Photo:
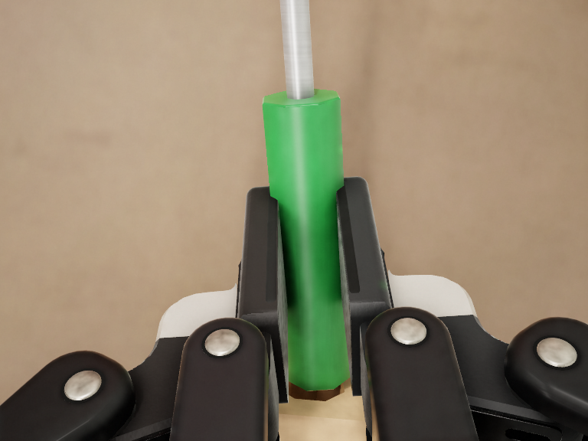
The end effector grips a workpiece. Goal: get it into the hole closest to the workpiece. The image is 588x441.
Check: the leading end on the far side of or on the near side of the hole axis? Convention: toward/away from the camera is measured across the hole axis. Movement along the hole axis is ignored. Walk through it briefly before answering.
Leading end at [318, 371], hole at [308, 381]
Gap along the axis ≈ 2.2 mm
Pushed straight in, it lands at [317, 380]
Its miss has a component of 2.1 px to the far side
Scale that way ≈ 2.26 px/mm
Offset = 2.1 / 2.26 = 0.9 mm
Answer: Far side
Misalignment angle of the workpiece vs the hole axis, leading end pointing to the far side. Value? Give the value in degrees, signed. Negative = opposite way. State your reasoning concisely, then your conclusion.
If it were straight, the workpiece would be seen about 62° from end-on
It's seen about 55° from end-on
Its tail end leans 62 - 55 = 7° to the near side, so its leading end points to the far side
Answer: 7
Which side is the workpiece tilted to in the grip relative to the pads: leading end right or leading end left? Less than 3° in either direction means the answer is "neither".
neither
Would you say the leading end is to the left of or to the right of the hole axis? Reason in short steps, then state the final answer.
Leading end at [318, 371], hole at [308, 381]
Gap along the axis ≈ 2.2 mm
Pushed straight in, it lands at [317, 380]
Its miss has a component of 8.8 px right
Scale that way ≈ 4.61 px/mm
Offset = 8.8 / 4.61 = 1.9 mm
Answer: Right
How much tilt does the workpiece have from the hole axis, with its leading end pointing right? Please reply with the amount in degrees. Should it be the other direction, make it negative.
9
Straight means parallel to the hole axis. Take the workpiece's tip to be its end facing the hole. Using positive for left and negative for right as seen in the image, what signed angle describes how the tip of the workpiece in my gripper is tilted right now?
-9°
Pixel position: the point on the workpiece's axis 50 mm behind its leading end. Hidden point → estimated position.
[304, 149]
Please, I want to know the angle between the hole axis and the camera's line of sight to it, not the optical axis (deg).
61°
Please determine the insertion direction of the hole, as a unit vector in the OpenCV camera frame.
[-0.11, 0.96, 0.26]
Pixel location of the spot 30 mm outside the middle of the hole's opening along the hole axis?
[325, 250]
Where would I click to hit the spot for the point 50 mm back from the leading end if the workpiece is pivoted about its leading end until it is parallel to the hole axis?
[348, 143]
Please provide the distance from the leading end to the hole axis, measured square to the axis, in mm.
2.1 mm
